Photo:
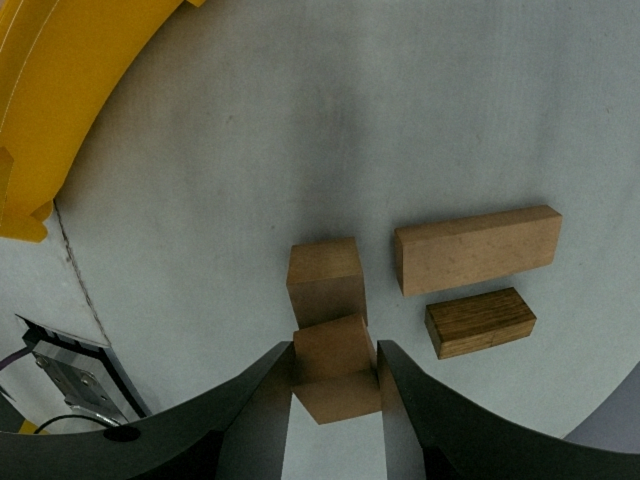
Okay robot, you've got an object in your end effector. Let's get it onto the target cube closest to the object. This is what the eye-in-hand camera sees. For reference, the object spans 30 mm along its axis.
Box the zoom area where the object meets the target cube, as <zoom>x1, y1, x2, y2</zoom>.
<zoom>210, 220, 430, 440</zoom>
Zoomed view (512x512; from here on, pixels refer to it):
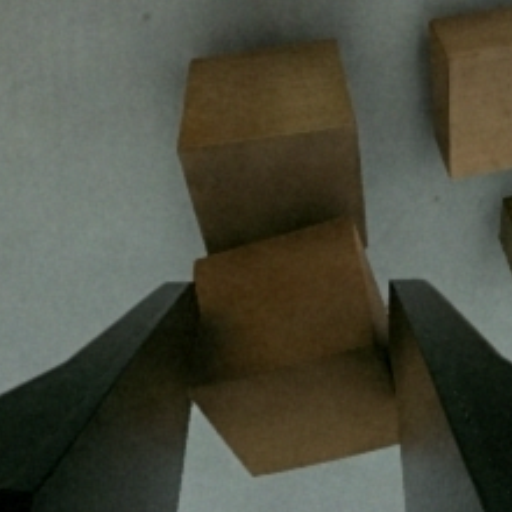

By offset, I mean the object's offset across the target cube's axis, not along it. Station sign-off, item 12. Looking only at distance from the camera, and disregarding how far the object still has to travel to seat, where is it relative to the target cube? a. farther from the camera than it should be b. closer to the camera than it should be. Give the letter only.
a

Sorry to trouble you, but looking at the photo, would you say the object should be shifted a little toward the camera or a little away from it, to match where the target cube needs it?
toward

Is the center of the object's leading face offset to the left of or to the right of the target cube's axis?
right

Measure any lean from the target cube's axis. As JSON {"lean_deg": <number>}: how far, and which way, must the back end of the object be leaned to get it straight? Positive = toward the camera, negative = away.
{"lean_deg": -4.2}

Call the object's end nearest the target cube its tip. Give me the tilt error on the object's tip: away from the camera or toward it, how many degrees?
Away from the camera, 4.2°

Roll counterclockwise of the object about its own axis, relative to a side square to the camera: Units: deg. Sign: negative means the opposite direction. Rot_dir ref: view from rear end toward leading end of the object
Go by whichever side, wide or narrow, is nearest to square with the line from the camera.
14.8

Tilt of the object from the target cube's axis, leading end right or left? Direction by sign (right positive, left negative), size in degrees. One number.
-0.8

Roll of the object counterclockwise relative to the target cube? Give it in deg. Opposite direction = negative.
11.1

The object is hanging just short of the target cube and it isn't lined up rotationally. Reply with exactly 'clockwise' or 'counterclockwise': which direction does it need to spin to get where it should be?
clockwise
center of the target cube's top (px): (278, 204)
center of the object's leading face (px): (296, 291)
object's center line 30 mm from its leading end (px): (307, 420)
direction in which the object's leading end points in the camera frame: [-0.02, -0.41, 0.91]
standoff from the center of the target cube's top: 3.0 mm
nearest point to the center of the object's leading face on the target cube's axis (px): (278, 216)
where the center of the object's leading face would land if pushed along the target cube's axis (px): (295, 279)
